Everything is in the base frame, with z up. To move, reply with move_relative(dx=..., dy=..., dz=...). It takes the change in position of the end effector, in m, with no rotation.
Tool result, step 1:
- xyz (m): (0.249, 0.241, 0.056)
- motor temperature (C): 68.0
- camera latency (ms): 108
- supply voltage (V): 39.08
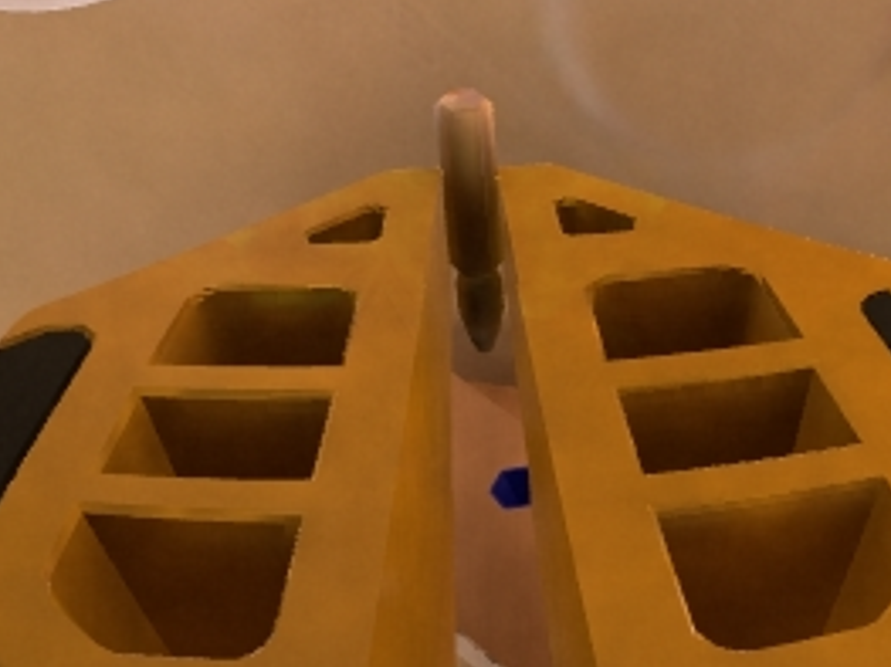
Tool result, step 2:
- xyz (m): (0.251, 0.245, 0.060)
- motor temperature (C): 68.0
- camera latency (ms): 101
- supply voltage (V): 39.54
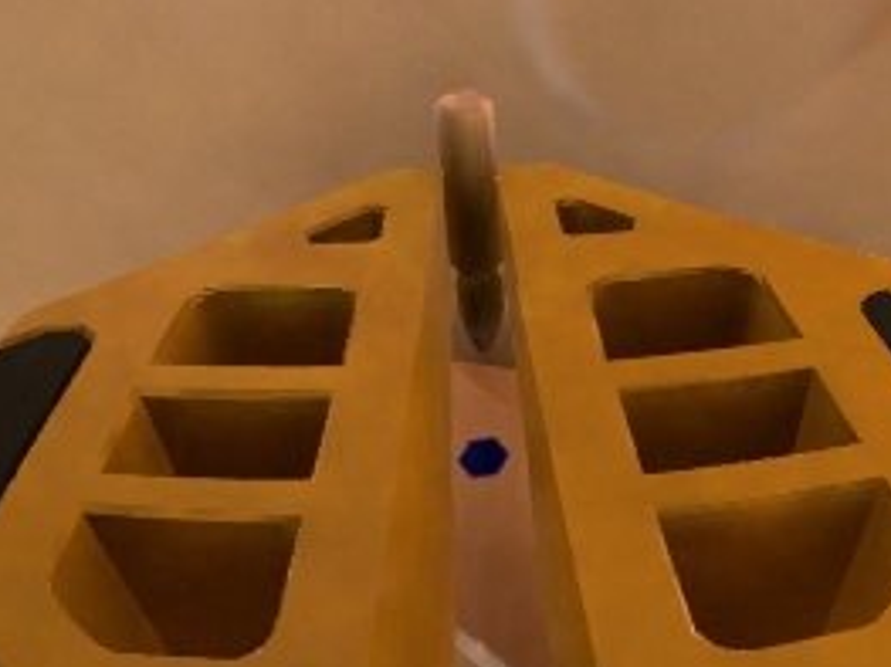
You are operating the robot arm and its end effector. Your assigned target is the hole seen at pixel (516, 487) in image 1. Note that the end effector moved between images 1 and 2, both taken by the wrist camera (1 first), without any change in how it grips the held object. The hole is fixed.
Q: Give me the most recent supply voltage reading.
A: 39.54 V
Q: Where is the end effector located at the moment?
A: (0.251, 0.245, 0.060)
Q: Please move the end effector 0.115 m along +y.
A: move_relative(dx=0.000, dy=0.115, dz=0.000)
